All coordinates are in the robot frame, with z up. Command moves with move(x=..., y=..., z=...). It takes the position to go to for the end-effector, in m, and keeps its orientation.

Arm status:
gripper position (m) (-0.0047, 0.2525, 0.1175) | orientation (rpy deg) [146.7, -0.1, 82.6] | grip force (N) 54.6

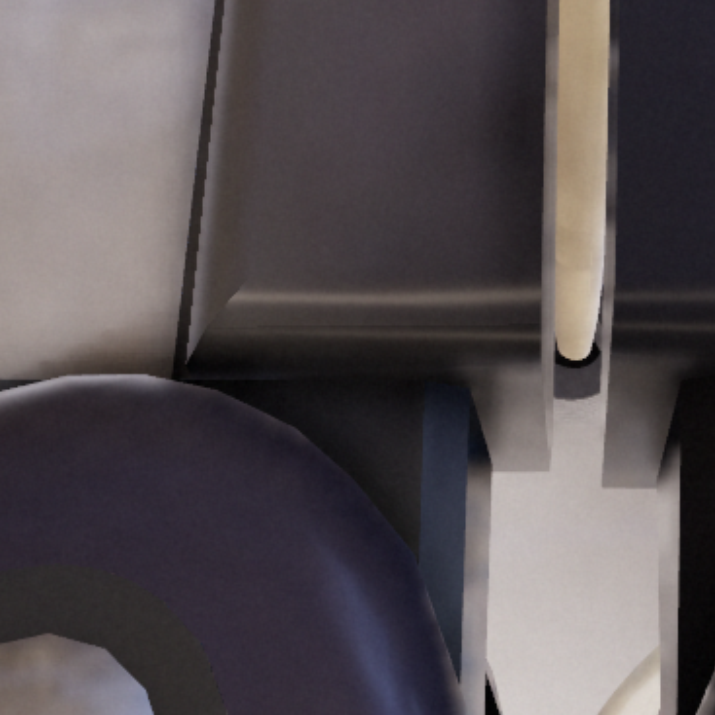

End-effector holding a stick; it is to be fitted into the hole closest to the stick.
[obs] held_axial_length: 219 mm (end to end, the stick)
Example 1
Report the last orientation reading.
[146.7, -0.1, 82.6]
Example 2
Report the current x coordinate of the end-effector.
-0.0047 m
